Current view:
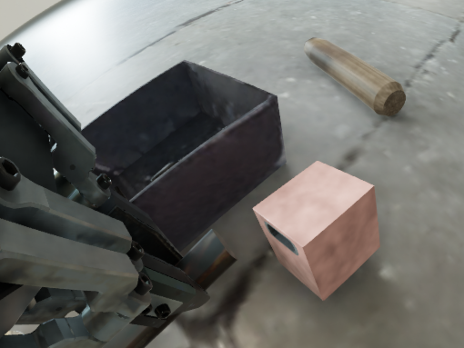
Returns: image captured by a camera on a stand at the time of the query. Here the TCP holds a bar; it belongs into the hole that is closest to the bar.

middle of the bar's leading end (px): (224, 243)
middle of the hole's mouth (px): (280, 237)
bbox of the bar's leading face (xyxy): [212, 228, 237, 259]
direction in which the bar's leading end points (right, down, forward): [0.72, -0.69, 0.06]
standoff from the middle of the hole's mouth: 21.8 mm
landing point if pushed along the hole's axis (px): (262, 215)

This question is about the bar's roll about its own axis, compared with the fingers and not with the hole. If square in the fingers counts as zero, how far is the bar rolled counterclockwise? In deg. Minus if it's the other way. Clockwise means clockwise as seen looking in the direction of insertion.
8

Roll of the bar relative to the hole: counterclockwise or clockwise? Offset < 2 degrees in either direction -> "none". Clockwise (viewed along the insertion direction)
clockwise

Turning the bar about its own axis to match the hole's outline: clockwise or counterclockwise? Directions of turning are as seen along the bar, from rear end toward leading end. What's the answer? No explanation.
counterclockwise

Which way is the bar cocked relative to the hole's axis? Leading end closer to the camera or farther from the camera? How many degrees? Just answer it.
closer, 14 degrees

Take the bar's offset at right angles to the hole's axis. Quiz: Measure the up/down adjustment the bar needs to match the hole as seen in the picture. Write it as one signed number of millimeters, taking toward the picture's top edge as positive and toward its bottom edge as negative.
-13.5 mm

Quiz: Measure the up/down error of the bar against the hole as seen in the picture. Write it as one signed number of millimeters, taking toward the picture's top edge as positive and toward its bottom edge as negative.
+13.5 mm

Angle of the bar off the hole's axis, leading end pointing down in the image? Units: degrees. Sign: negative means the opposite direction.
-6
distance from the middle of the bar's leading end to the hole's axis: 13.6 mm
